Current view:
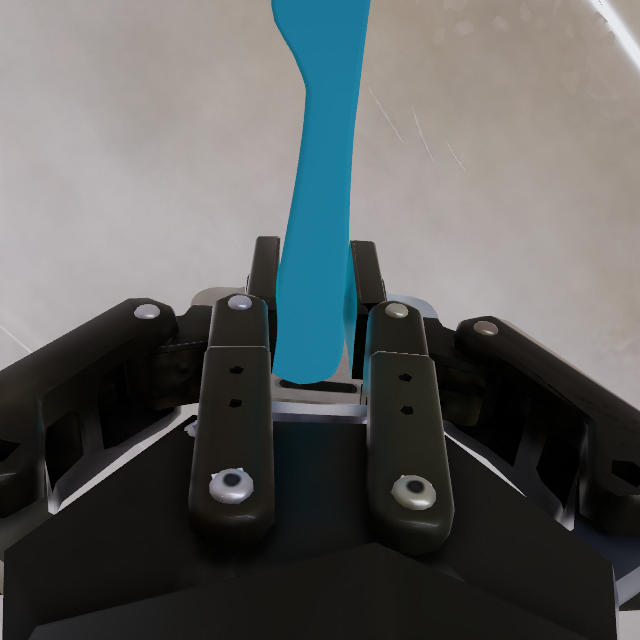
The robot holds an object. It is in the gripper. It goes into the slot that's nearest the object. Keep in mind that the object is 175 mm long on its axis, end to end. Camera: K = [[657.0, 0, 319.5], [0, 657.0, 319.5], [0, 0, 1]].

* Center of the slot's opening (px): (318, 385)
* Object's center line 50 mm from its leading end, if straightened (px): (315, 224)
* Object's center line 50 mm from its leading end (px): (315, 238)
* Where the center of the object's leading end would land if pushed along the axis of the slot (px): (298, 399)
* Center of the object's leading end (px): (300, 380)

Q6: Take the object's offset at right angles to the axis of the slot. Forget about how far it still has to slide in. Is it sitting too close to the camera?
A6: Yes

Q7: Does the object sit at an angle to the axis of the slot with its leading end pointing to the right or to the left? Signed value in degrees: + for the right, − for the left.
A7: -0.8
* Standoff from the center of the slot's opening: 7 mm
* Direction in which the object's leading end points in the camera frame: [-0.10, 0.83, 0.55]

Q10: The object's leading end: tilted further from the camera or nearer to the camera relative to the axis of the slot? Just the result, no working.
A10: Further

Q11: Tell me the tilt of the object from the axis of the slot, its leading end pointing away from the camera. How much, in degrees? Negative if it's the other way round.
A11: 14.4
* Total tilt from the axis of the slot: 14.5°
